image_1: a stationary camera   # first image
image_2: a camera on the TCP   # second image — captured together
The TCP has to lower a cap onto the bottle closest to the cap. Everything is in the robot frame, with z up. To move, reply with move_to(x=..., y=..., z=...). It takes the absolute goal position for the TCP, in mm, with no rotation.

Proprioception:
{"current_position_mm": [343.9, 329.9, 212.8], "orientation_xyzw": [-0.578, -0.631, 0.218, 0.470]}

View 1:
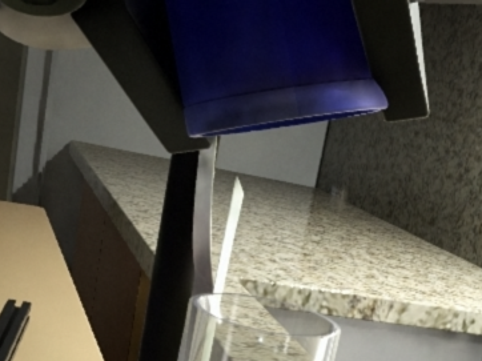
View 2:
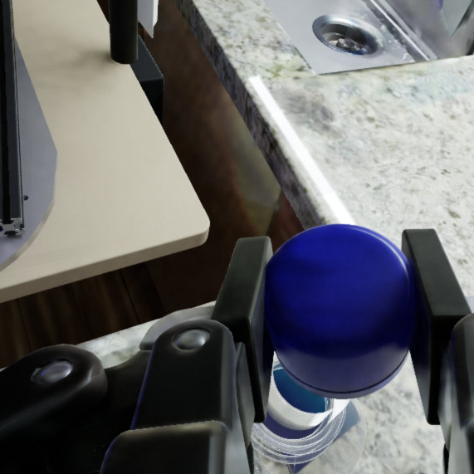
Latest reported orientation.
[-0.578, -0.631, 0.218, 0.470]

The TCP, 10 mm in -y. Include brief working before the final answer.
Now at [343.9, 329.9, 212.8]
Move by [0.0, -10.0, 0.0]
x: 343.9 + 0.0 = 343.9
y: 329.9 - 10.0 = 319.9
z: 212.8 + 0.0 = 212.8
So: move_to(x=343.9, y=319.9, z=212.8)
